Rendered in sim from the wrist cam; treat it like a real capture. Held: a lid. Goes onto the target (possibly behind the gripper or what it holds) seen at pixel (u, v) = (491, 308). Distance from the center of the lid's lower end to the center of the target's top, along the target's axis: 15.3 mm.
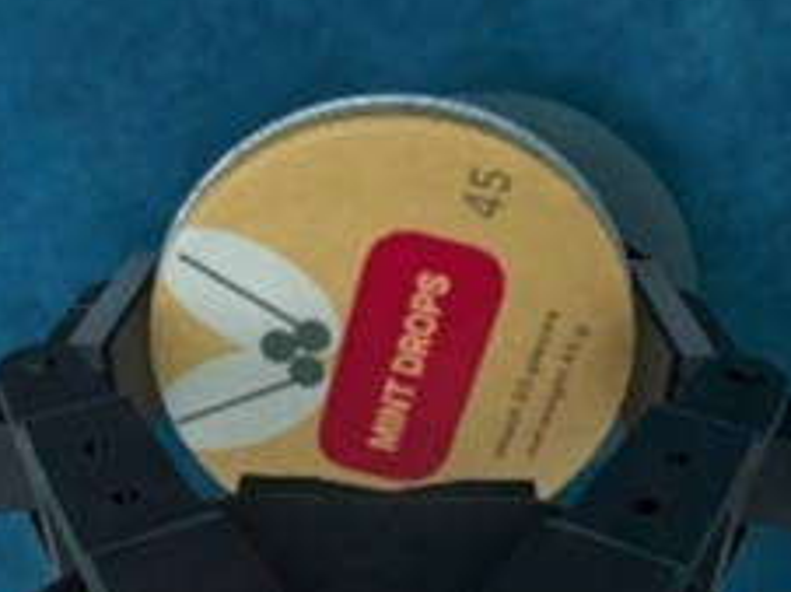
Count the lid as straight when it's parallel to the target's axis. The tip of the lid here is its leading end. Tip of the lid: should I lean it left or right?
Right.

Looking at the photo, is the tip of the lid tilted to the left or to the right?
To the left.

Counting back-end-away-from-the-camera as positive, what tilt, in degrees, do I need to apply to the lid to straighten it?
-5 degrees
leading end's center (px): (392, 334)
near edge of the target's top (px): (509, 96)
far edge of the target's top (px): (471, 491)
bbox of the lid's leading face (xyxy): [154, 92, 632, 526]
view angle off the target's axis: 19 degrees
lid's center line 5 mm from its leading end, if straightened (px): (389, 346)
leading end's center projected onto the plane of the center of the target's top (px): (399, 303)
